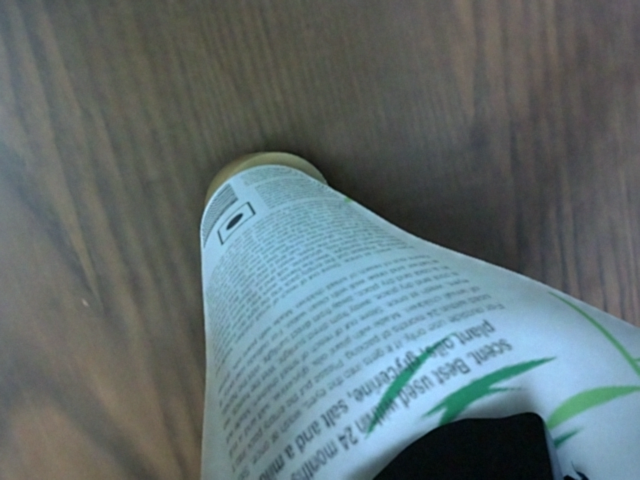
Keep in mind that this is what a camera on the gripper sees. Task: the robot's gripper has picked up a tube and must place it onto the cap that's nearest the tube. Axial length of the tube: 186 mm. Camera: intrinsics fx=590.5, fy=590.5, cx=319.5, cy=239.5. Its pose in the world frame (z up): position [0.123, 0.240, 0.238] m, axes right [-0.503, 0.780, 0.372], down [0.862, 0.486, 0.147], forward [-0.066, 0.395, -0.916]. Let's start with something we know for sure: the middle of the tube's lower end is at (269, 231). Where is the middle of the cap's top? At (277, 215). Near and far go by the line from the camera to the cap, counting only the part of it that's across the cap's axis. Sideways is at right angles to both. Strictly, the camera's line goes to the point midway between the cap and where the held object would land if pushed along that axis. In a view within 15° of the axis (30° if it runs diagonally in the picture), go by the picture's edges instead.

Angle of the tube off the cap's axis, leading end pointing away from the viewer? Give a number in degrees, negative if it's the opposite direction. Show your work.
Leading end at (269, 231)
50 mm back along its center line: (296, 275)
If it were straight, that would be at (321, 255)
The difference has a component of 14.5 px toward the viewer
At about 3.25 px/mm, that's 14.5 / 3.25 = 4.5 mm
Its tail end leans asin(4.5 / 50) = 5° that way, so its leading end points away from the viewer
Answer: 5

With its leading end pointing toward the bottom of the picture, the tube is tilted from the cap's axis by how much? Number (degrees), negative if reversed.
-9

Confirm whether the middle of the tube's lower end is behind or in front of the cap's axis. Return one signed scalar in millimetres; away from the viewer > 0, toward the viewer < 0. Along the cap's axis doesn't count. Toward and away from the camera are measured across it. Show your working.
Leading end at (269, 231), cap at (277, 215)
Gap along the axis ≈ 10.9 mm
Pushed straight on, it lands at (261, 227)
Its miss has a component of 10.2 px toward the viewer
Scale that way ≈ 2.52 px/mm
Offset = 10.2 / 2.52 = 4.0 mm
Answer: -4.0

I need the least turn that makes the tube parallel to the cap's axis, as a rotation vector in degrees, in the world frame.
[-4, -10, 0]

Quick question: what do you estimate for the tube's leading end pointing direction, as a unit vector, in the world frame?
[-0.17, 0.06, -0.98]

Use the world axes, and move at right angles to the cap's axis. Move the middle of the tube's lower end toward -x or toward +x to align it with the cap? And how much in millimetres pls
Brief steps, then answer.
Move toward the bottom of the picture ≈ -6.7 mm, along [0.99, 0.16, 0.00]
Move away from the viewer ≈ 4.1 mm, along [-0.16, 0.99, 0.00]
x: -6.7 × 0.99 + 4.1 × -0.16 = -7.3 mm
Answer: -x, 7.3 mm

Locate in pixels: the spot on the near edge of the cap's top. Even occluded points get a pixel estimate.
(219, 191)

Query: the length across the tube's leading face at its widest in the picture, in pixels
135 px

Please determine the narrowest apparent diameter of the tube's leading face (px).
128 px

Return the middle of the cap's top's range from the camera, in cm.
22.5 cm

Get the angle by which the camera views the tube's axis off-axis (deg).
17°

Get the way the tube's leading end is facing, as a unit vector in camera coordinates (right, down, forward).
[-0.23, -0.26, 0.94]

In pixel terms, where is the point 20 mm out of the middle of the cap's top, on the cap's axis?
(294, 221)
